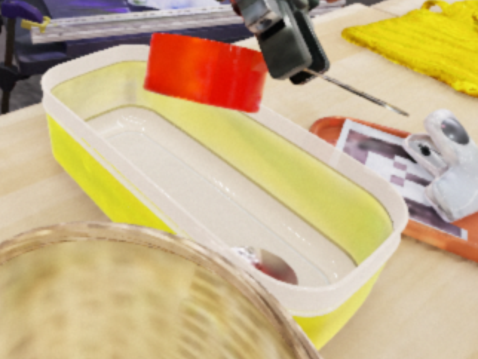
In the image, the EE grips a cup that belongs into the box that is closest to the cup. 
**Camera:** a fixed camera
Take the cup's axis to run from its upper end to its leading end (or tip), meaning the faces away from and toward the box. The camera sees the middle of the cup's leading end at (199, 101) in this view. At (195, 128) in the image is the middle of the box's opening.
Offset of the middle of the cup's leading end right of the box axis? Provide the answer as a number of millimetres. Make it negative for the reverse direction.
0.4
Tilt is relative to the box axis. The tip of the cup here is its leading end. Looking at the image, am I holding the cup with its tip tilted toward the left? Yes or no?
Yes
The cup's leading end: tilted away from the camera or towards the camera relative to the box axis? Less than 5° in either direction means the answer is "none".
towards
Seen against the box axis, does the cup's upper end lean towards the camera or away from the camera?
away
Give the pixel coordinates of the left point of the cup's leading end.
(142, 90)
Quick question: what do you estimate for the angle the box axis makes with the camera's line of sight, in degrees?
55
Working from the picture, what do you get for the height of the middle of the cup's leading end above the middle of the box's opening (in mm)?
20.0
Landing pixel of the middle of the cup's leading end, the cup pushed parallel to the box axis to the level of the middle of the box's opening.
(196, 128)
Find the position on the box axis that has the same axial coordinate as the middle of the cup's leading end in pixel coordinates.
(198, 101)
